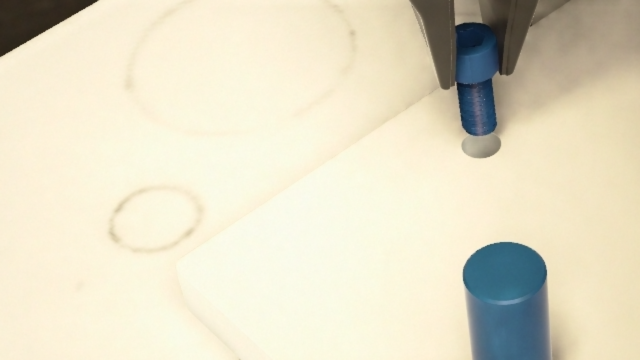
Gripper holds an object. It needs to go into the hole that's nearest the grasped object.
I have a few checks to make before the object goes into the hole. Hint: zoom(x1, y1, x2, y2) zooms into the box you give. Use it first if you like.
zoom(370, 0, 580, 210)
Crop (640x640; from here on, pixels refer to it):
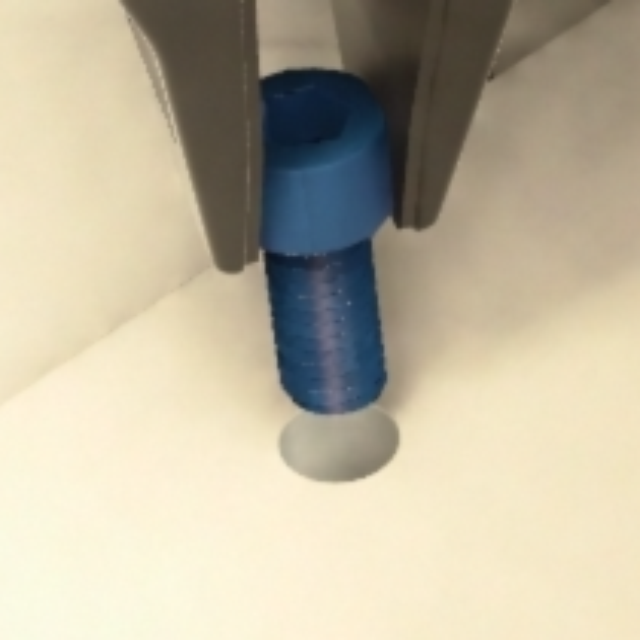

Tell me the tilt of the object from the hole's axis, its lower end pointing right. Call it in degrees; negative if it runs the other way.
1

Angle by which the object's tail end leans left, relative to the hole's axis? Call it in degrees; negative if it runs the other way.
1

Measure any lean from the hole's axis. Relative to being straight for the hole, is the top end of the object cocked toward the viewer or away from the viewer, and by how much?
Away from the viewer, 4°

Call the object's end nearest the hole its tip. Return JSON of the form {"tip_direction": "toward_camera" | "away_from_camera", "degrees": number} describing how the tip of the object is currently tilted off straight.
{"tip_direction": "toward_camera", "degrees": 4}

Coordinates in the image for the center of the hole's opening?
[338, 439]

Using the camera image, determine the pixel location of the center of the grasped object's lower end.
[333, 382]

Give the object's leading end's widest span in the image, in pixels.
107 px

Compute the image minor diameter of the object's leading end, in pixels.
67 px

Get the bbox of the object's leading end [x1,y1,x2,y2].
[280, 348, 387, 416]

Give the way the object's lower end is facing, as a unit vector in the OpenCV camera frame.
[0.16, 0.75, 0.65]

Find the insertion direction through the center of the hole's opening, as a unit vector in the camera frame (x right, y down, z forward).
[0.14, 0.70, 0.70]

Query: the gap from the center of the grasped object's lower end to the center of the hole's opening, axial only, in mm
6.4 mm

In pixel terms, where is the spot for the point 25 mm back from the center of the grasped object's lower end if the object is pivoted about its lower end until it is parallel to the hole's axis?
[310, 132]

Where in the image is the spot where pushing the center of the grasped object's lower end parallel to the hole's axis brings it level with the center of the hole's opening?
[339, 442]
